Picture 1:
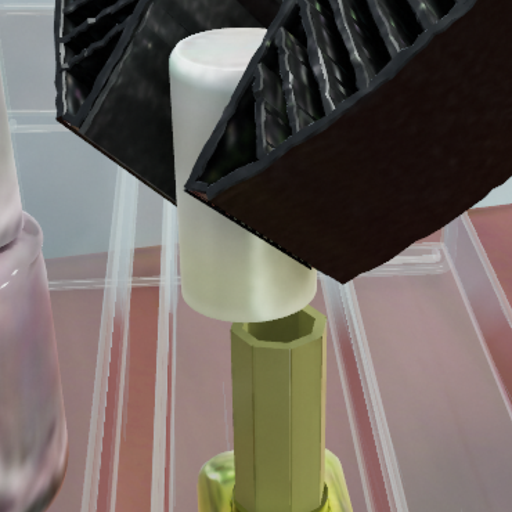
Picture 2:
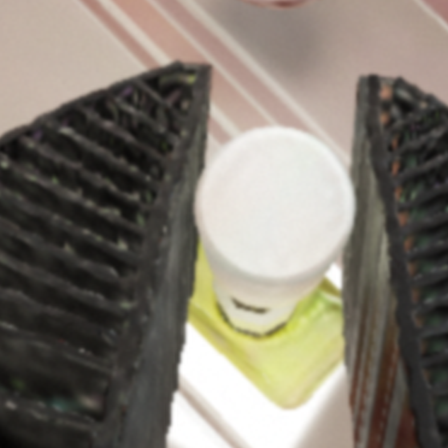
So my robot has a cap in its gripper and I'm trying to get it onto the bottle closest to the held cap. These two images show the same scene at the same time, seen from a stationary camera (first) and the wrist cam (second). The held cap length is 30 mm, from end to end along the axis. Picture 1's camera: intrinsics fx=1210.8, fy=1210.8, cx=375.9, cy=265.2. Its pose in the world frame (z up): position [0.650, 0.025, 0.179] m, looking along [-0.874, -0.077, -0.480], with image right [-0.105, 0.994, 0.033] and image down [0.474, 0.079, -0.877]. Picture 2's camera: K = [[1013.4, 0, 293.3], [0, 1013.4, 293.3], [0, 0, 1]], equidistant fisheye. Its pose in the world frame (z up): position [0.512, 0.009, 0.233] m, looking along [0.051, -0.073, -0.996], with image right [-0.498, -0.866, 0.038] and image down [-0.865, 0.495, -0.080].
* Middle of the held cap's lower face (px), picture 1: (249, 287)
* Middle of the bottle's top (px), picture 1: (279, 323)
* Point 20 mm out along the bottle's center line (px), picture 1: (278, 177)
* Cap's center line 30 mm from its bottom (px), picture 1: (242, 48)
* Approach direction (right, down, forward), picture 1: [-0.03, 0.88, 0.48]
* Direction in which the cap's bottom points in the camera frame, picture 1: [-0.02, 0.88, 0.48]
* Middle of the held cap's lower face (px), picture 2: (269, 244)
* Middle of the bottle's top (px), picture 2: (257, 279)
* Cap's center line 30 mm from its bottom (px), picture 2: (275, 202)
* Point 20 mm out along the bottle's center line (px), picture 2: (258, 262)
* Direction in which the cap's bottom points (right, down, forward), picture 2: [-0.05, 0.09, 1.00]
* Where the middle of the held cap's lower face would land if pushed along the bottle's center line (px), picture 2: (268, 250)
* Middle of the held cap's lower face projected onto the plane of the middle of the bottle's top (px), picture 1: (250, 332)
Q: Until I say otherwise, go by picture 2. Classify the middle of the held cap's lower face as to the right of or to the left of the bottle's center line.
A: Right
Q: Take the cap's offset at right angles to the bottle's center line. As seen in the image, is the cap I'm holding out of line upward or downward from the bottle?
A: upward
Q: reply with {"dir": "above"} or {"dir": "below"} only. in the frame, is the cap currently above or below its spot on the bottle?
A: {"dir": "above"}
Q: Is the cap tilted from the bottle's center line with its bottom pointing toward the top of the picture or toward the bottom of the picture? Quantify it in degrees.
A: 0°
